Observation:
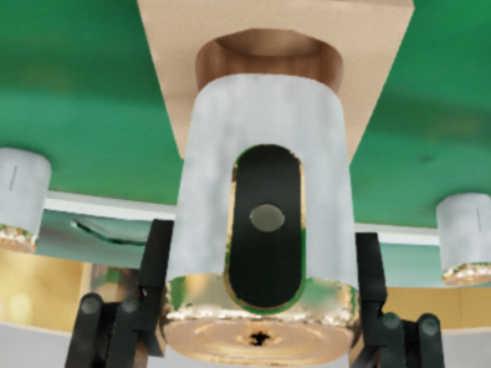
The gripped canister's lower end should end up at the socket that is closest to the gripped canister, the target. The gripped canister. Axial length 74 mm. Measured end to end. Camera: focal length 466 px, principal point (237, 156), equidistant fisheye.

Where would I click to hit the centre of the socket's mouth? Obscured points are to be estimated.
(268, 81)
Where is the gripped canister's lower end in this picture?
(267, 125)
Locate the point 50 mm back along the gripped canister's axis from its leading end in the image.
(262, 262)
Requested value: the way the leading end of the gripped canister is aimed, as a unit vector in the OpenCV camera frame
[0.06, -0.79, 0.61]
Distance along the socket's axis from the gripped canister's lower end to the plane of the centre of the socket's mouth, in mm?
18.0 mm
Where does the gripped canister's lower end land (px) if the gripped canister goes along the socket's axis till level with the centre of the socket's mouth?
(268, 81)
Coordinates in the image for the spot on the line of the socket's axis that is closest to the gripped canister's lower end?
(267, 125)
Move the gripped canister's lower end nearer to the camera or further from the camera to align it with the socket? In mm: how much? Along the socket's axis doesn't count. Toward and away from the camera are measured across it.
Nearer, 0.2 mm
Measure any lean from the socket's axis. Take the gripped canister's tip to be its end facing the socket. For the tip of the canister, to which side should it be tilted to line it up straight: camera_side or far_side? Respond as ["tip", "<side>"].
["tip", "camera_side"]
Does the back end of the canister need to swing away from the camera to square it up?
Yes
